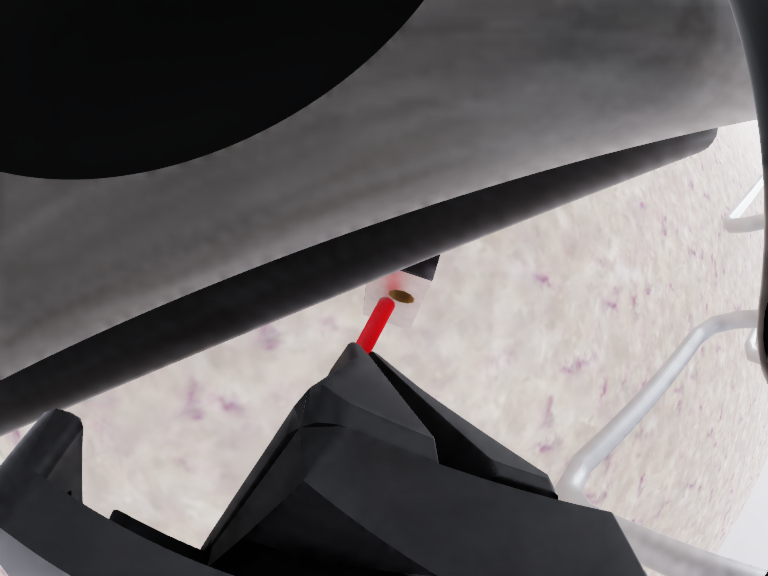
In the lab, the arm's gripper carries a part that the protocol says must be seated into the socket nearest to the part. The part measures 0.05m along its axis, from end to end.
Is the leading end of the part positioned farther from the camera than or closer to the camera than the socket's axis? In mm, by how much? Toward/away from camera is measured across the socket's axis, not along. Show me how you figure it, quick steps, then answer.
Leading end at (389, 298), socket at (401, 296)
Gap along the axis ≈ 1.1 mm
Pushed straight in, it lands at (390, 296)
Its miss has a component of 3.2 px farther from the camera
Scale that way ≈ 1.2 px/mm
Offset = 3.2 / 1.2 = 2.7 mm
Answer: farther, 2.7 mm

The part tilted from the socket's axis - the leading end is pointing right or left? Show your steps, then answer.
Leading end at (389, 298)
10 mm back along its center line: (376, 322)
If it were straight, that would be at (380, 323)
The difference has a component of 4.3 px left
At about 2.86 px/mm, that's 4.3 / 2.86 = 1.5 mm
Its rear end leans asin(1.5 / 10) = 9° that way, so its leading end points right
Answer: right

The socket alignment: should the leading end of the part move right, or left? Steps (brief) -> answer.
Leading end at (389, 298), socket at (401, 296)
Gap along the axis ≈ 1.1 mm
Pushed straight in, it lands at (390, 296)
Its miss has a component of 10.6 px left
Scale that way ≈ 2.8 px/mm
Offset = 10.6 / 2.8 = 3.8 mm
Answer: right

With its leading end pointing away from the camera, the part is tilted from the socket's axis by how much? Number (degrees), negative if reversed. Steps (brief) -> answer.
If it were straight, the part would be seen about 65° from end-on
It's seen about 73° from end-on
Its rear end leans 73 - 65 = 8° farther from the camera, so its leading end points closer to the camera
Answer: -8

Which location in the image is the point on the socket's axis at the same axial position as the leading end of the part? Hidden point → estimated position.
(400, 299)
